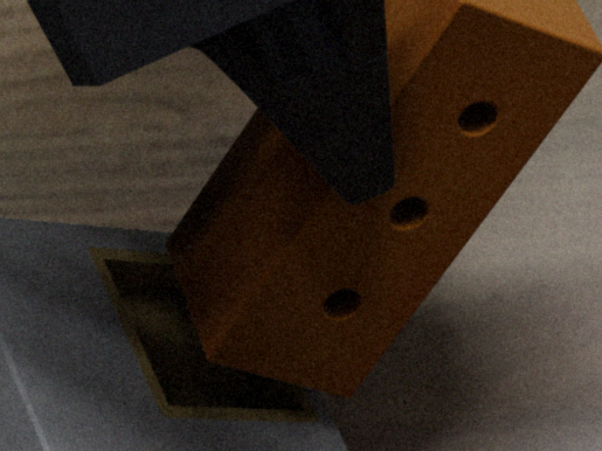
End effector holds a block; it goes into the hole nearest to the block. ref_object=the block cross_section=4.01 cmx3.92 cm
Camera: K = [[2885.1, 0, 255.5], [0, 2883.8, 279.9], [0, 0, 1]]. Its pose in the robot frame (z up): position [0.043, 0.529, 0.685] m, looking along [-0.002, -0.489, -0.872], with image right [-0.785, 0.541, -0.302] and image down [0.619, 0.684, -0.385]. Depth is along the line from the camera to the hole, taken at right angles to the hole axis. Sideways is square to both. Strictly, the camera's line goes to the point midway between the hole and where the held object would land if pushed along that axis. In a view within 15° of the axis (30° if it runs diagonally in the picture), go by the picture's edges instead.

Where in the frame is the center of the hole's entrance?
(203, 335)

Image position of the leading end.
(256, 321)

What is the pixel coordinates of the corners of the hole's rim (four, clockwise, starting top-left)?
(103, 259), (236, 269), (303, 410), (169, 405)

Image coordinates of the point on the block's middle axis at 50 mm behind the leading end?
(371, 160)

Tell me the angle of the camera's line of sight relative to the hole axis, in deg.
54.1°

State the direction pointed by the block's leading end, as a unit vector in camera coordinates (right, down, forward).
[-0.51, 0.72, 0.48]

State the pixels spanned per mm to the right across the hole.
4.4

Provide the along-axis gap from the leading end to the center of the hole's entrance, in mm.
8 mm

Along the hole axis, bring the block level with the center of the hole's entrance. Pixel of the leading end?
(237, 342)

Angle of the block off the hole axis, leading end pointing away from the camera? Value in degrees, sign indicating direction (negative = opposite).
-5.7

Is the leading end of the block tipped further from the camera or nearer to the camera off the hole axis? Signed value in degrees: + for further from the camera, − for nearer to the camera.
-5.7

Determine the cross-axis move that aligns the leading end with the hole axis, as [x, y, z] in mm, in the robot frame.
[5.0, -2.6, 7.9]

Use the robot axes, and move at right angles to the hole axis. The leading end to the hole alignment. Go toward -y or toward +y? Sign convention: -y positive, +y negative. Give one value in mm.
3

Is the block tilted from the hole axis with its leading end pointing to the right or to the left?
Right

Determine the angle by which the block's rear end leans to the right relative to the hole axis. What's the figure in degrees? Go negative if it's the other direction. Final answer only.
-5.9

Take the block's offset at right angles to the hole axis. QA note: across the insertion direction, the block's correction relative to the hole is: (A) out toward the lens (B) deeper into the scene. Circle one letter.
A

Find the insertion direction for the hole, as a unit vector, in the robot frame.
[0.81, -0.15, -0.56]

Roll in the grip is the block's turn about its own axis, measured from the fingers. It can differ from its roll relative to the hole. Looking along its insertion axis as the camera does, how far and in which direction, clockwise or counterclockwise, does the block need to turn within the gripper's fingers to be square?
It needs to turn 19.3° clockwise in the fingers.

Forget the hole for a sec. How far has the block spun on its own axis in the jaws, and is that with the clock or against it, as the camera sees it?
19.3 degrees against the clock

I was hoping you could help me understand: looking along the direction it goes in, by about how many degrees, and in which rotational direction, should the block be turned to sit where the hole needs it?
14.1° counterclockwise

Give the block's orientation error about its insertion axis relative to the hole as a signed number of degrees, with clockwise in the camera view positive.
14.1°

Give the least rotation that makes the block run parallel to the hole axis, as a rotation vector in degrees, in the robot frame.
[-4, 2, -7]
